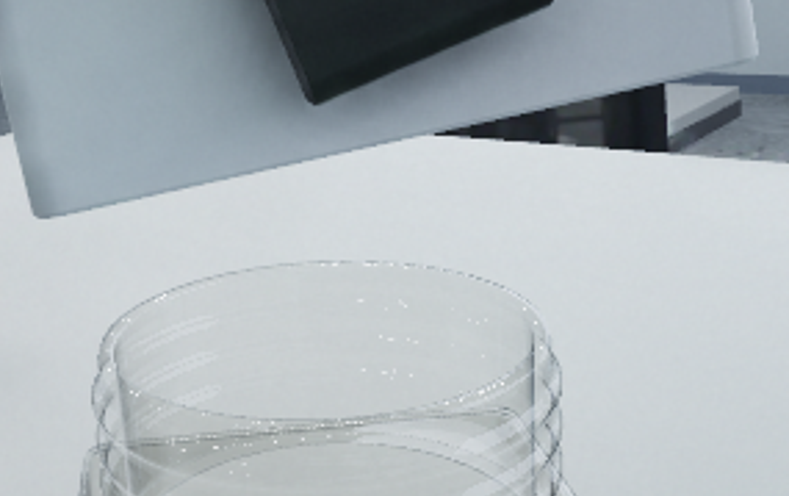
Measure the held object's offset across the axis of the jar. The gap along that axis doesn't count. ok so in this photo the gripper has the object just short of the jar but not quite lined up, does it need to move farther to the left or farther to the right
farther to the left

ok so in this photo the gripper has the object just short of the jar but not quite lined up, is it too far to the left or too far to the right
too far to the right

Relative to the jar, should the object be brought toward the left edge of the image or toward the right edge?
It should be brought toward the left edge.

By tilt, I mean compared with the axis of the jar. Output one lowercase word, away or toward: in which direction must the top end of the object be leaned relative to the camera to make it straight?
toward

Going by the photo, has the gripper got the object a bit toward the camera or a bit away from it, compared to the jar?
A bit away from the camera, 2.2 mm.

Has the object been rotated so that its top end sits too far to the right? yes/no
no
